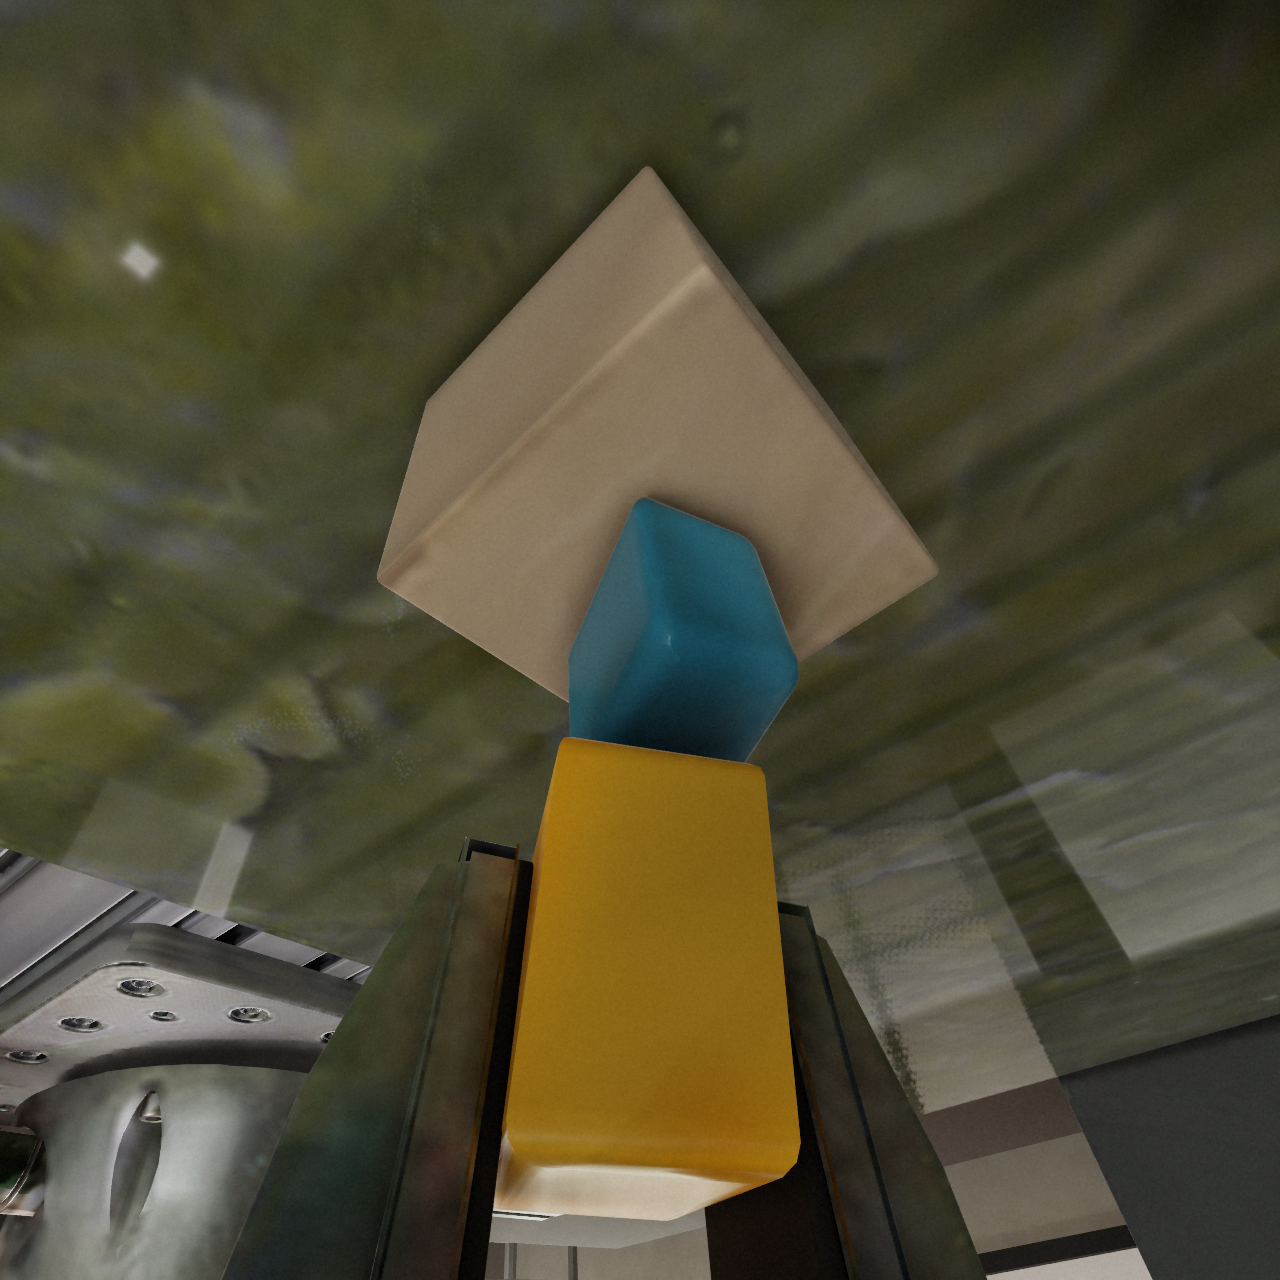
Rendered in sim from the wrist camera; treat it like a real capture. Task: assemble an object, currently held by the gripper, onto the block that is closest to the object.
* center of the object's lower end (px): (627, 828)
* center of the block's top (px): (690, 741)
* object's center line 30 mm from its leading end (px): (608, 1175)
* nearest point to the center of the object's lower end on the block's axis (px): (705, 820)
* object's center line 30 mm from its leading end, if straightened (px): (661, 1168)

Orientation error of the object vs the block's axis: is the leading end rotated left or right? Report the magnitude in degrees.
right, 8 deg

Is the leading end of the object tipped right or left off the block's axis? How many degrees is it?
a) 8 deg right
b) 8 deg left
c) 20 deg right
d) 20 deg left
a

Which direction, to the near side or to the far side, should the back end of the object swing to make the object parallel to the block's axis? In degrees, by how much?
near side, 3 deg
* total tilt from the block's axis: 9 deg
